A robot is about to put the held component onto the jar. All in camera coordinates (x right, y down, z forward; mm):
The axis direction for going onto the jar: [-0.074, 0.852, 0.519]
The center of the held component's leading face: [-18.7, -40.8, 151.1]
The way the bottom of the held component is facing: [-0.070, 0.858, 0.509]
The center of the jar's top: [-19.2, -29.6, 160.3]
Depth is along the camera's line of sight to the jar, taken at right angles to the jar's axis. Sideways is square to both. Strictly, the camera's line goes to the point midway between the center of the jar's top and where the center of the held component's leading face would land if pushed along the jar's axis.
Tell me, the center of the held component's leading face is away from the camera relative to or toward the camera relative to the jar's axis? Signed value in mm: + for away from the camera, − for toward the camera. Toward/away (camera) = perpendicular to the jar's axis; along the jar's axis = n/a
-1.9
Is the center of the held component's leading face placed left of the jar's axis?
yes
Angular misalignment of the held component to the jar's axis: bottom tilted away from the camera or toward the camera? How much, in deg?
1° toward
